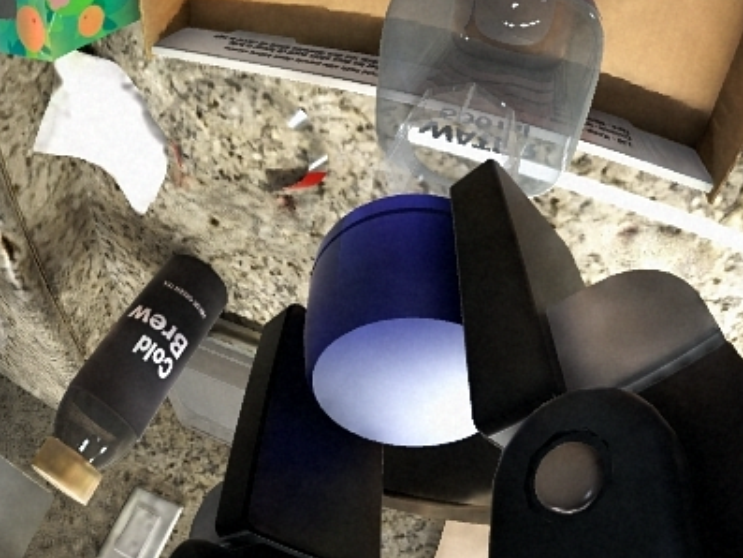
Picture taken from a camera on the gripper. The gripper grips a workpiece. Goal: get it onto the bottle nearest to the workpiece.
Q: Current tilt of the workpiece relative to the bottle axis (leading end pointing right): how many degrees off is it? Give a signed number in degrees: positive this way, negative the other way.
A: -12
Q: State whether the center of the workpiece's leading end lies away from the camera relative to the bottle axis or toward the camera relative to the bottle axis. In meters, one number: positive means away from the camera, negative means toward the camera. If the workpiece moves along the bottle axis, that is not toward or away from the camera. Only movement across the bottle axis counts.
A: 0.0036
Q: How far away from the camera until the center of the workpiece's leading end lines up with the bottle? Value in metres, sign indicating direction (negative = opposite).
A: -0.0036
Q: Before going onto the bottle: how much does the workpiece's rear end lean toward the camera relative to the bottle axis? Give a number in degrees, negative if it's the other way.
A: 8
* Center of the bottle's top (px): (447, 177)
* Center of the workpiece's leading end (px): (415, 281)
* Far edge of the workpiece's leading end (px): (392, 349)
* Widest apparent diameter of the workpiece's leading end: 202 px
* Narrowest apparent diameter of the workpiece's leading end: 161 px
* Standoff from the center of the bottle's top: 0.0251 m
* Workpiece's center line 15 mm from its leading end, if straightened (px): (387, 356)
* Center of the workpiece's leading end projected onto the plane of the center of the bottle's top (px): (446, 193)
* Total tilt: 14°
